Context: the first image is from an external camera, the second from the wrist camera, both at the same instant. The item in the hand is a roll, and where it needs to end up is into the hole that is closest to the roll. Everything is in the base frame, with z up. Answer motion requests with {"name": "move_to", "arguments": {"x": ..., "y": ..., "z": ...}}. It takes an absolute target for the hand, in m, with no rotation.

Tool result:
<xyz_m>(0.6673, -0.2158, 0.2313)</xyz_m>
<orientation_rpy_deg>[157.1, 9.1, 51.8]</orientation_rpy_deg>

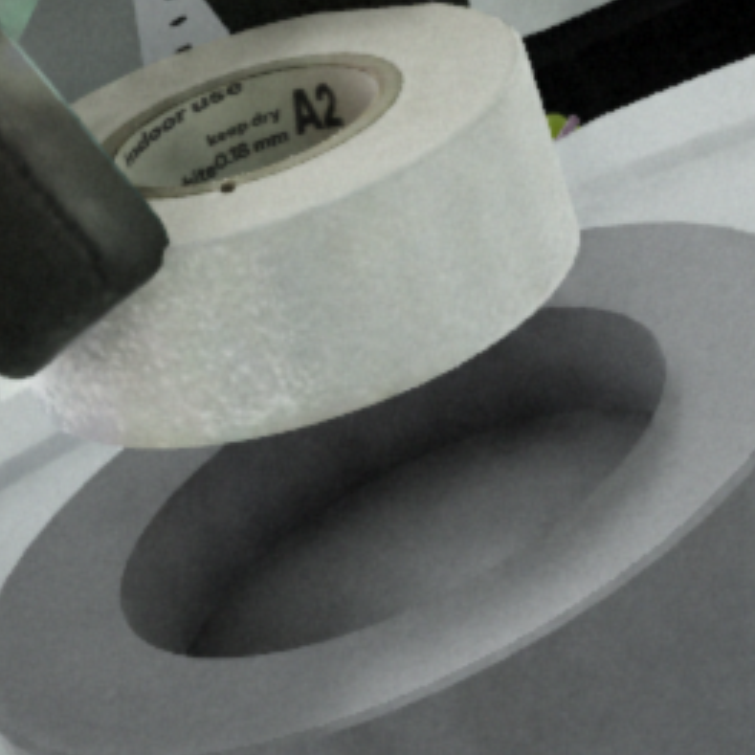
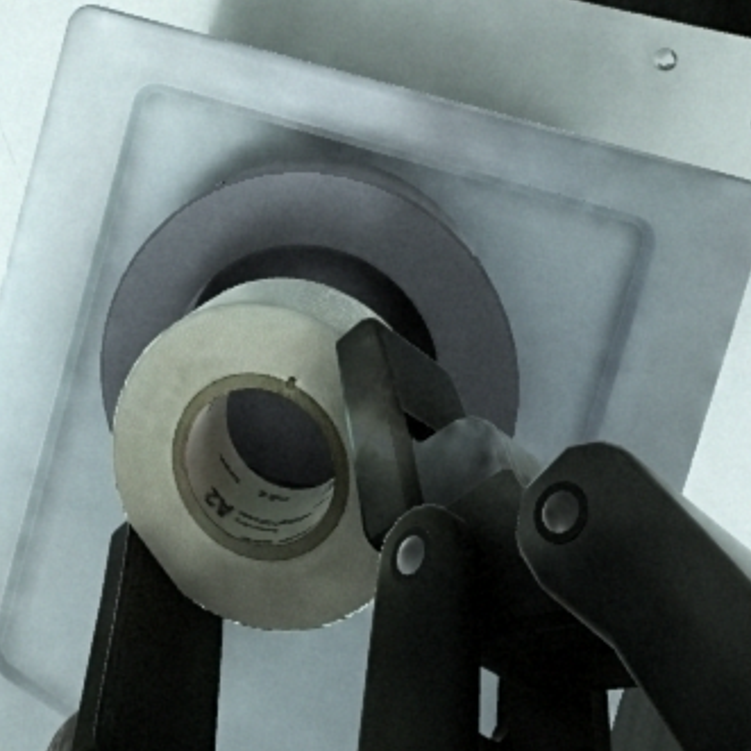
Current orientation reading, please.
[157.1, 9.1, 51.8]
